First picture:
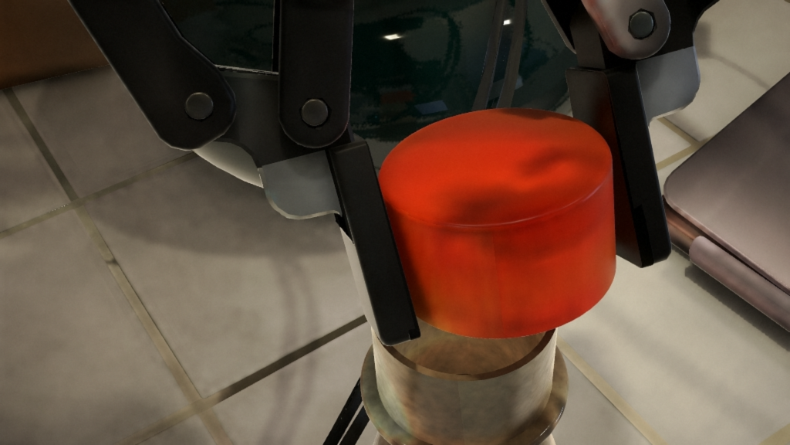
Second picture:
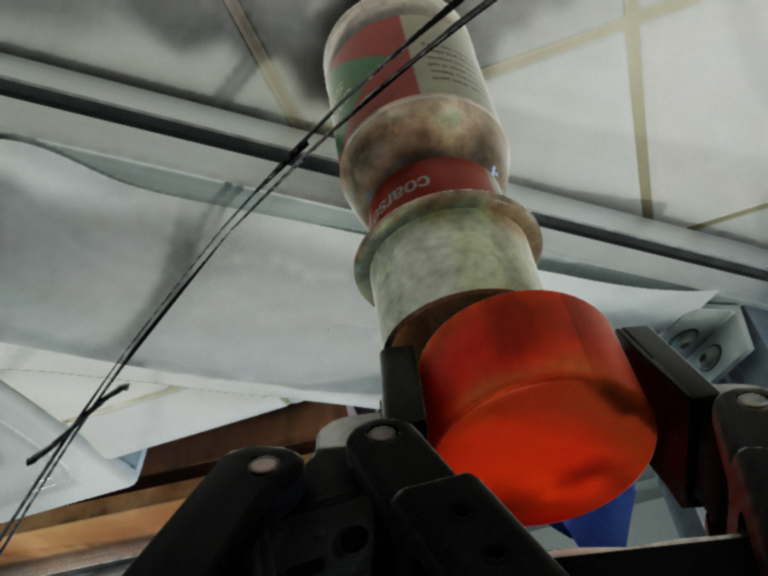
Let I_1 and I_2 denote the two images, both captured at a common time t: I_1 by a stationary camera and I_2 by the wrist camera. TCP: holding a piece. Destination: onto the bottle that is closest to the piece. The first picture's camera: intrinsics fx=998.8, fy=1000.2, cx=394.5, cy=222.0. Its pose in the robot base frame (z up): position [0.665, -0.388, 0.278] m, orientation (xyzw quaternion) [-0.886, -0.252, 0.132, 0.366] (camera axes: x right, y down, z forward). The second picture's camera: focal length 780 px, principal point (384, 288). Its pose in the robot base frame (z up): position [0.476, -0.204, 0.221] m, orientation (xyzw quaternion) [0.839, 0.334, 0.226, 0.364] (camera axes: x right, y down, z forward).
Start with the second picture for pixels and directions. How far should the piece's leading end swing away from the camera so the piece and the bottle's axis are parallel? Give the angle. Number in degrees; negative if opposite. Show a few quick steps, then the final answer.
Leading end at (516, 368)
20 mm back along its center line: (539, 441)
If it were straight, that would be at (541, 453)
The difference has a component of 10.0 px nearer to the camera
At about 2.31 px/mm, that's 10.0 / 2.31 = 4.3 mm
Its tail end leans asin(4.3 / 20) = 12° that way, so its leading end points further from the camera
Final answer: -12
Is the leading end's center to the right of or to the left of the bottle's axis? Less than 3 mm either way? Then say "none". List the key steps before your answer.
Leading end at (516, 368), bottle at (469, 344)
Gap along the axis ≈ 7.5 mm
Pushed straight on, it lands at (508, 339)
Its miss has a component of 38.5 px to the right
Scale that way ≈ 4.64 px/mm
Offset = 38.5 / 4.64 = 8.3 mm
Final answer: right
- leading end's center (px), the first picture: (504, 268)
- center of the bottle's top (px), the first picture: (463, 304)
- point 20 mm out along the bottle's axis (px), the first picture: (463, 233)
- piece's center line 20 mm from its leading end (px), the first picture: (494, 181)
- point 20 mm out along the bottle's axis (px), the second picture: (490, 425)
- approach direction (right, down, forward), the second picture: [-0.14, -0.76, 0.63]
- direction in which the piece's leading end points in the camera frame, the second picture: [-0.08, -0.62, 0.78]
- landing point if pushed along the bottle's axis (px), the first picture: (503, 294)
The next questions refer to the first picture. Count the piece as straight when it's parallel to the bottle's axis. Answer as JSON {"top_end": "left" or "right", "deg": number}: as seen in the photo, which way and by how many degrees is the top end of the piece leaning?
{"top_end": "left", "deg": 7}
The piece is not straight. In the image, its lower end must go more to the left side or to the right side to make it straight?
left
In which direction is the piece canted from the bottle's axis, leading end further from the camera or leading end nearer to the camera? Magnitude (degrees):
nearer, 11 degrees
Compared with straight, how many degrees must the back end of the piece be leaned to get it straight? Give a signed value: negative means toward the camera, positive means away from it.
-11°
